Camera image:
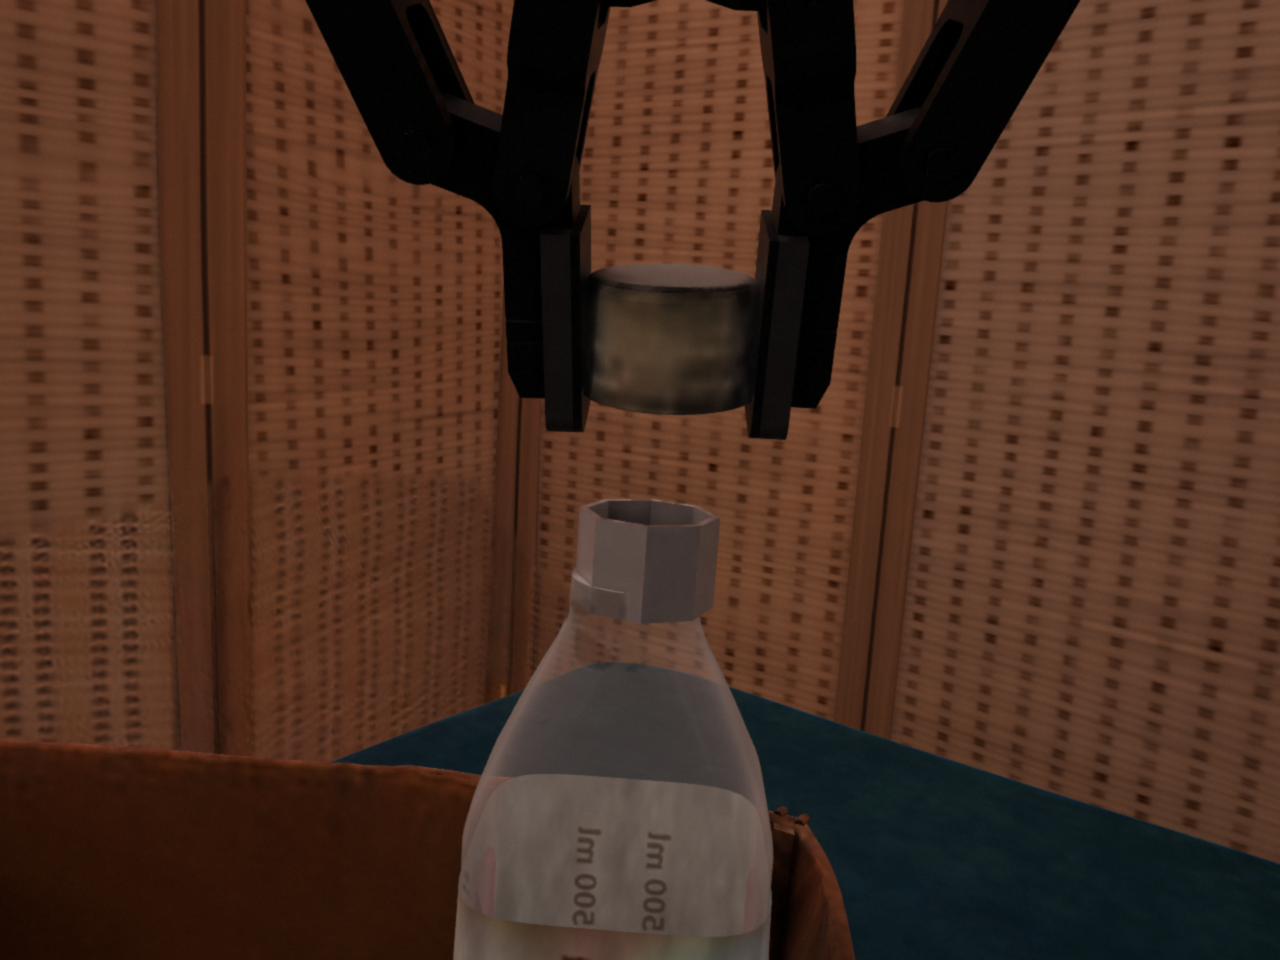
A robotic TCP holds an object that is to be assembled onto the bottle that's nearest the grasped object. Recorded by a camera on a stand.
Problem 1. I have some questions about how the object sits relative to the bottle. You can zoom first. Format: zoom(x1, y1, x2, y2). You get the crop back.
zoom(470, 180, 860, 570)
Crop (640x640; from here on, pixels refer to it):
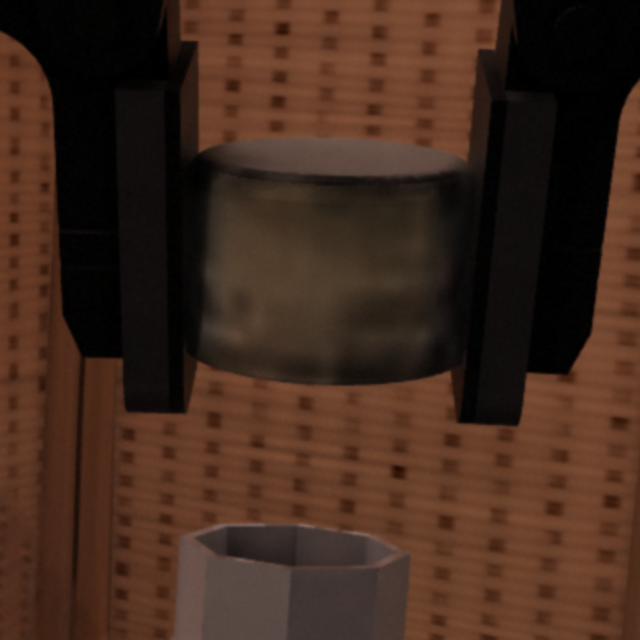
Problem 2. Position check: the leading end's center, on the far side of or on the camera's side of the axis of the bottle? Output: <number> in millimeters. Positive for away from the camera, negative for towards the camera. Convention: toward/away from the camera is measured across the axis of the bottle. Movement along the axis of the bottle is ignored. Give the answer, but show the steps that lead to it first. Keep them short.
Leading end at (325, 346), bottle at (294, 544)
Gap along the axis ≈ 22.9 mm
Pushed straight on, it lands at (312, 544)
Its miss has a component of 1.2 px away from the camera
Scale that way ≈ 1.75 px/mm
Offset = 1.2 / 1.75 = 0.7 mm
Final answer: 0.7
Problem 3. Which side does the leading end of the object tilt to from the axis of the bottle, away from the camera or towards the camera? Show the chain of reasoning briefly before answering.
If it were straight, the object would be seen about 85° from end-on
It's seen about 75° from end-on
Its top leans 85 - 75 = 10° towards the camera, so its leading end points away from the camera
Final answer: away
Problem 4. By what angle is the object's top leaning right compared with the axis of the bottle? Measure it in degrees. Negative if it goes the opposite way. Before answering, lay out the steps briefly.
Leading end at (325, 346)
20 mm back along its center line: (332, 168)
If it were straight, that would be at (337, 166)
The difference has a component of 5.0 px left
At about 9.1 px/mm, that's 5.0 / 9.1 = 0.5 mm
Its top leans asin(0.5 / 20) = 1° that way, so its leading end points right
Final answer: -1
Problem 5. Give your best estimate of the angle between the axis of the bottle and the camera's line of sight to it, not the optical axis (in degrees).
78°
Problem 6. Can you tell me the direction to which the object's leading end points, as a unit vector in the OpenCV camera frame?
[-0.03, 0.94, 0.34]
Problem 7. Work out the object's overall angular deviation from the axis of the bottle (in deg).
10°
